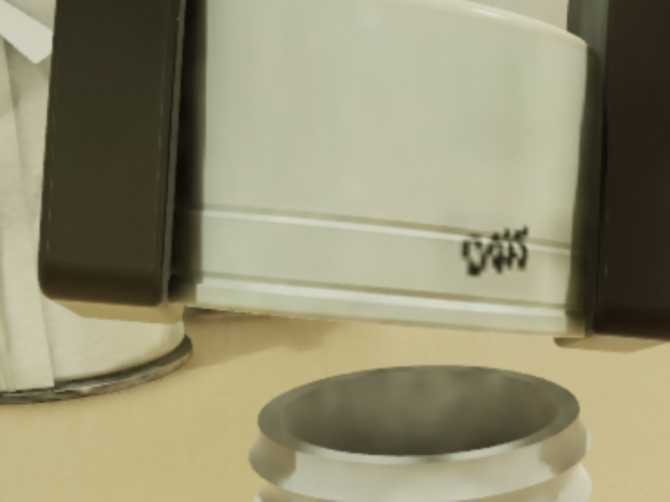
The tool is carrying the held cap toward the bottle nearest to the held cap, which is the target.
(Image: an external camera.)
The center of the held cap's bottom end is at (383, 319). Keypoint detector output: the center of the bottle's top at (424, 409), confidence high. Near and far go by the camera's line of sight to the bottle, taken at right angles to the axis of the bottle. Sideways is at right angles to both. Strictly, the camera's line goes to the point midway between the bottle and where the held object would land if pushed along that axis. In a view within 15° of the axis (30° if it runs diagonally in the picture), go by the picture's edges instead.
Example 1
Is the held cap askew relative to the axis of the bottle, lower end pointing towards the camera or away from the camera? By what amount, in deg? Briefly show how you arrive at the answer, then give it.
If it were straight, the held cap would be seen about 75° from end-on
It's seen about 89° from end-on
Its back end leans 89 - 75 = 14° away from the camera, so its lower end points towards the camera
Final answer: 14° towards
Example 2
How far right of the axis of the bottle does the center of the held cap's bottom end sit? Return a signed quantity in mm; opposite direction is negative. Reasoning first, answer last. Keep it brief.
Lower end at (383, 319), bottle at (424, 409)
Gap along the axis ≈ 7.7 mm
Pushed straight on, it lands at (389, 410)
Its miss has a component of 34.9 px left
Scale that way ≈ 12.95 px/mm
Offset = 34.9 / 12.95 = 2.7 mm
Final answer: -2.7
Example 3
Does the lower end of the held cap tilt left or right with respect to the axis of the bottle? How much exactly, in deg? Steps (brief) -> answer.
Lower end at (383, 319)
20 mm back along its center line: (398, 66)
If it were straight, that would be at (366, 62)
The difference has a component of 32.4 px right
At about 13.9 px/mm, that's 32.4 / 13.9 = 2.3 mm
Its back end leans asin(2.3 / 20) = 7° that way, so its lower end points left
Final answer: 7° left
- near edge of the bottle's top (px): (429, 463)
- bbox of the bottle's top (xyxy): [255, 364, 580, 464]
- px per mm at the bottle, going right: 12.9
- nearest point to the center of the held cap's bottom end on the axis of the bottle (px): (419, 319)
